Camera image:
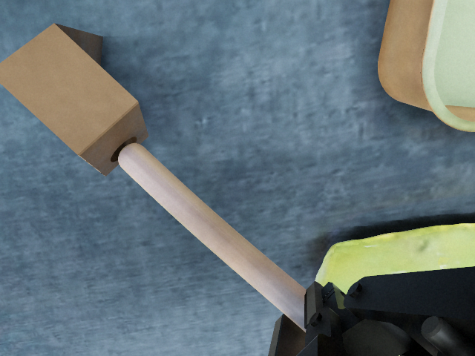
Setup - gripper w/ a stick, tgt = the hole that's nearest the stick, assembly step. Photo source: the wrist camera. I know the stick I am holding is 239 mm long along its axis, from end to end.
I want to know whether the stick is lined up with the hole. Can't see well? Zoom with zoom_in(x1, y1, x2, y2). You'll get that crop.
zoom_in(90, 90, 220, 220)
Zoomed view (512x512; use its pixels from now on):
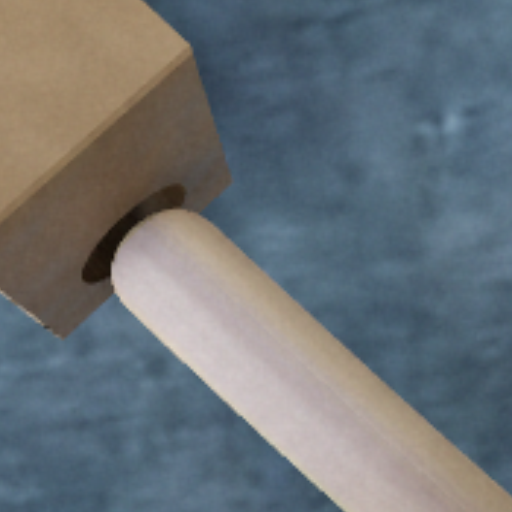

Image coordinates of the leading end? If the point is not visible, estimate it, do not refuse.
(142, 240)

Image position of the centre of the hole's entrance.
(135, 234)

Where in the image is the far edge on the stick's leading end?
(158, 254)

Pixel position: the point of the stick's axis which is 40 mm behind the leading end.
(370, 442)

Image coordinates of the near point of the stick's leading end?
(125, 225)

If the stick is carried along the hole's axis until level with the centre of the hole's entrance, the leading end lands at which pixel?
(135, 233)

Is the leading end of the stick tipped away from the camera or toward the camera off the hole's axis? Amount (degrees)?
away, 8°

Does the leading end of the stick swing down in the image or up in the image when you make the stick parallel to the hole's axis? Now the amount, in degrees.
up, 1°
